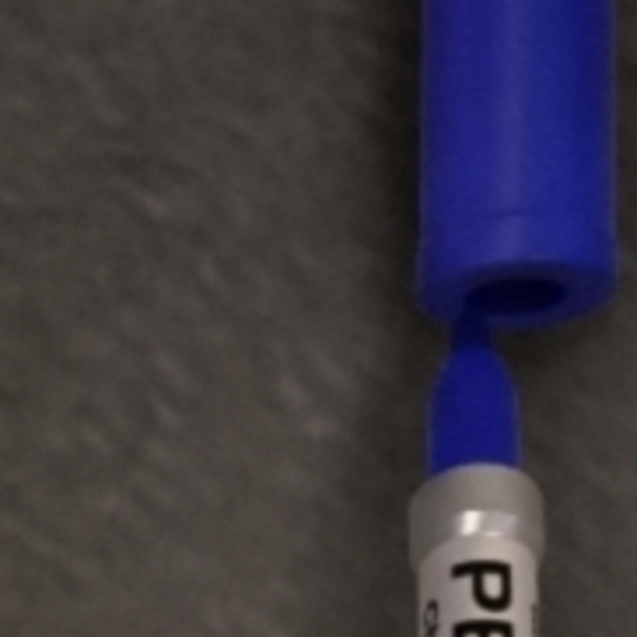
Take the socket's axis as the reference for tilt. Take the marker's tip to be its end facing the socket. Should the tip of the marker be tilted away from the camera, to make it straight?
No
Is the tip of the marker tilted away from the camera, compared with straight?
Yes
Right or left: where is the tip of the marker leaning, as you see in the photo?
left
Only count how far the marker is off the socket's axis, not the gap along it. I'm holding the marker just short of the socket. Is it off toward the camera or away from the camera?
It's off toward the camera.
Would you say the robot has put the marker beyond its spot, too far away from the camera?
No
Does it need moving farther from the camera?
Yes.
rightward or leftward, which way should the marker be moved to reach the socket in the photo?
rightward
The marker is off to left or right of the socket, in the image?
Left
